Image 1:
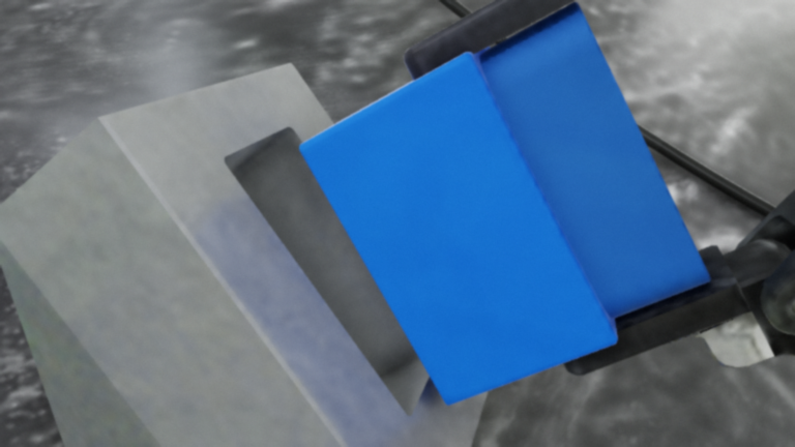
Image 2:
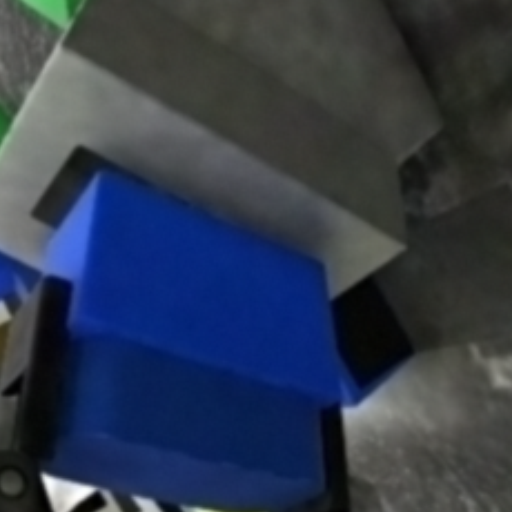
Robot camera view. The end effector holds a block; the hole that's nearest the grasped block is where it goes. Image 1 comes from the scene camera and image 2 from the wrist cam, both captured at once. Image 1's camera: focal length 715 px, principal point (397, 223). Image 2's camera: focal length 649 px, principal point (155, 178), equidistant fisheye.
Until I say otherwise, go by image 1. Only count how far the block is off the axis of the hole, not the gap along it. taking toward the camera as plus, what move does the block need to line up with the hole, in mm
+7.6 mm
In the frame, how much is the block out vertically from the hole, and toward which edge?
4.1 mm, toward the bottom edge
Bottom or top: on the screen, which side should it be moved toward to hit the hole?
top
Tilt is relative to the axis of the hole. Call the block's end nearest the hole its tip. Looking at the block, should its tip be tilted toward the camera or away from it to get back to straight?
away
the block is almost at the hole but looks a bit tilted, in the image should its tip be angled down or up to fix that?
its tip should be angled down.
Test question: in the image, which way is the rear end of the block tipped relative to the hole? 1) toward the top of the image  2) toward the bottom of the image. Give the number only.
2
